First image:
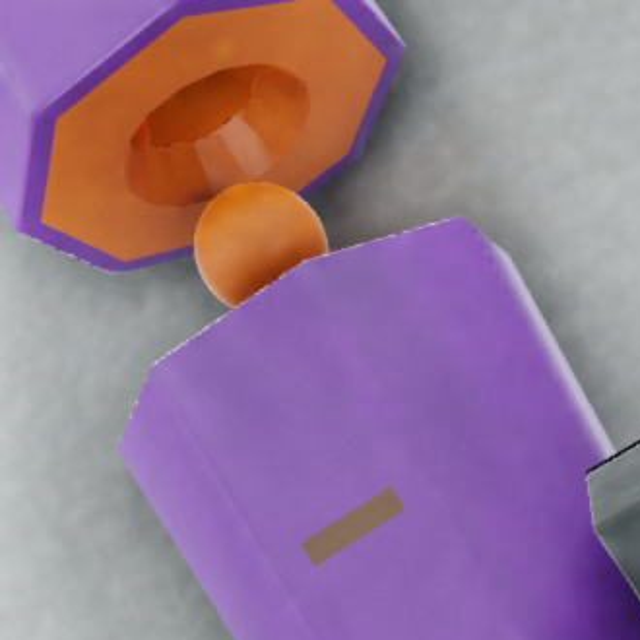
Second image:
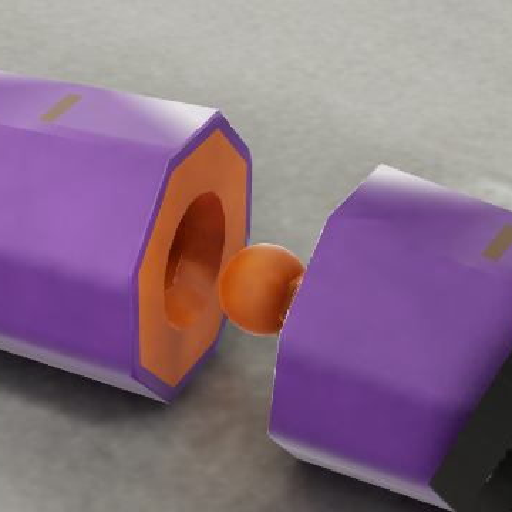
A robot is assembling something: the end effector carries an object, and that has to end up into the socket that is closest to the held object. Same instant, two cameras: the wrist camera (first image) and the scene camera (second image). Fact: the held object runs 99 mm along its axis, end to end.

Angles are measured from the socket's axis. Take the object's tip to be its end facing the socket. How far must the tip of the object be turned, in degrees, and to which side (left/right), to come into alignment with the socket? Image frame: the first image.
2 degrees, left
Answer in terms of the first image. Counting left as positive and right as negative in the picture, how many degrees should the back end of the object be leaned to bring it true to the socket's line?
-2°
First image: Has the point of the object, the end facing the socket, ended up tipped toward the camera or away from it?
Toward the camera
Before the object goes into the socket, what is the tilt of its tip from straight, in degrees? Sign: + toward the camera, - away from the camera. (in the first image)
+4°
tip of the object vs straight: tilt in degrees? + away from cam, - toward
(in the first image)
-4°
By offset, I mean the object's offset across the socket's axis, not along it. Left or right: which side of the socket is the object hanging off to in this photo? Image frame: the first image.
left
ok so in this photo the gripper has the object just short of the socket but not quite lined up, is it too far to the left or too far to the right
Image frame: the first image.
too far to the left
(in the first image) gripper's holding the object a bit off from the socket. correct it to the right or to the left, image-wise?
to the right
